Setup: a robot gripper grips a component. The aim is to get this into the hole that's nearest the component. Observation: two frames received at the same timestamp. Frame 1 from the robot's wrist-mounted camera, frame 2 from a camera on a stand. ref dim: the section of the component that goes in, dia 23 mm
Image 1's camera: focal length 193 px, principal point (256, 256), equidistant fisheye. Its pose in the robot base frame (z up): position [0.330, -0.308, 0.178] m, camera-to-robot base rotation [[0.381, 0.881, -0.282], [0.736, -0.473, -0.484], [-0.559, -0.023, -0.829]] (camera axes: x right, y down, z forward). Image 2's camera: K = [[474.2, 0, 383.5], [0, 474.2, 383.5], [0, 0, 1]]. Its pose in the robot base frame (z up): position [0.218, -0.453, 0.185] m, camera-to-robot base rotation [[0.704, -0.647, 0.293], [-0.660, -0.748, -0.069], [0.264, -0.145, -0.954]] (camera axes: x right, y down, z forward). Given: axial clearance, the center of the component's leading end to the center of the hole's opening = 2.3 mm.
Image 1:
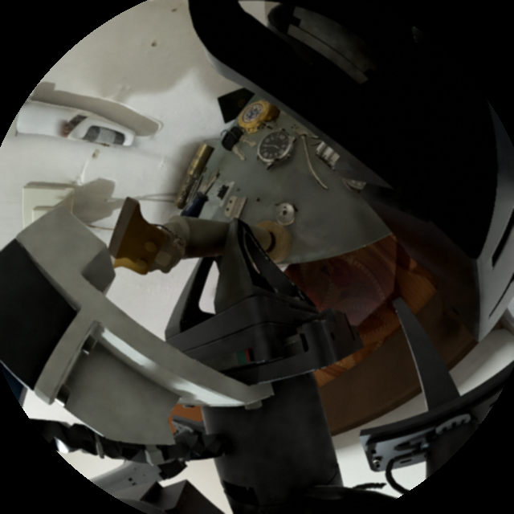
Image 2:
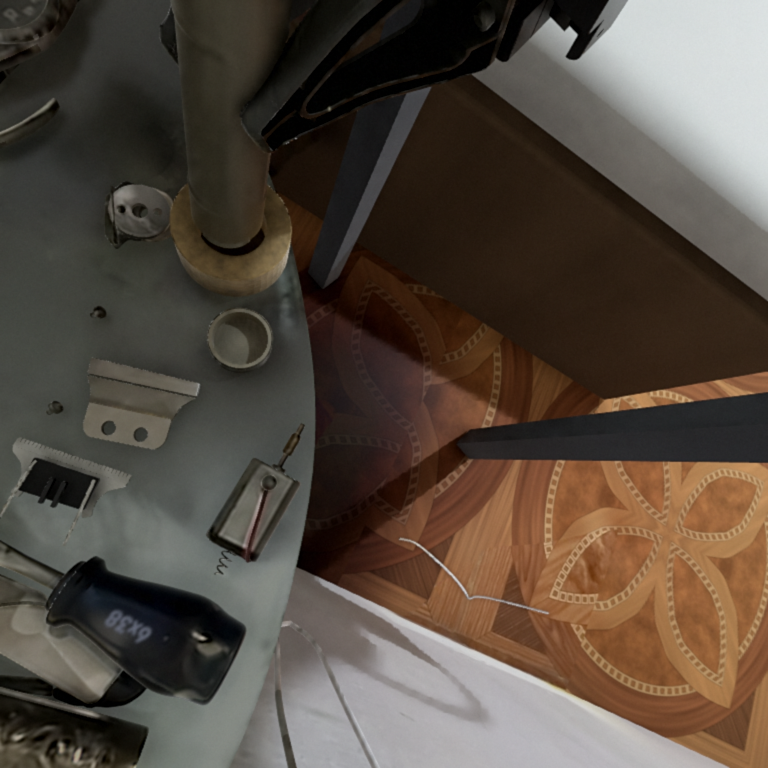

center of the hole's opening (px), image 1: (264, 241)
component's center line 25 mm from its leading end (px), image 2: (228, 176)
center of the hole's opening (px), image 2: (232, 224)
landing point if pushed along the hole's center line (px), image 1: (263, 239)
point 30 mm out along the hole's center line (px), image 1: (246, 238)
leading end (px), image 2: (227, 224)
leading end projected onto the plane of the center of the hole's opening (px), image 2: (227, 227)
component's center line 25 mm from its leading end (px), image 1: (250, 239)
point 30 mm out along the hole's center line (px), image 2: (228, 176)

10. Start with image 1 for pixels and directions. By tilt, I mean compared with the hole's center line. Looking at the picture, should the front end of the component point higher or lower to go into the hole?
lower

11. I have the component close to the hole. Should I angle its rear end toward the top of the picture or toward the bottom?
Top

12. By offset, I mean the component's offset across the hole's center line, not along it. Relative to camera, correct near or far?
Near

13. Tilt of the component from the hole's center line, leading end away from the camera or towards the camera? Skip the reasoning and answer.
away

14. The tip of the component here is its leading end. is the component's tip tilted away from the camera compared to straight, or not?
yes
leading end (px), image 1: (262, 239)

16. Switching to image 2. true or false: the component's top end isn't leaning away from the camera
false

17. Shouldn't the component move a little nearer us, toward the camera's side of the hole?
No

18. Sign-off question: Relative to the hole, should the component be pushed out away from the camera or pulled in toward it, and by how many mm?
Out away from the camera, 1.4 mm
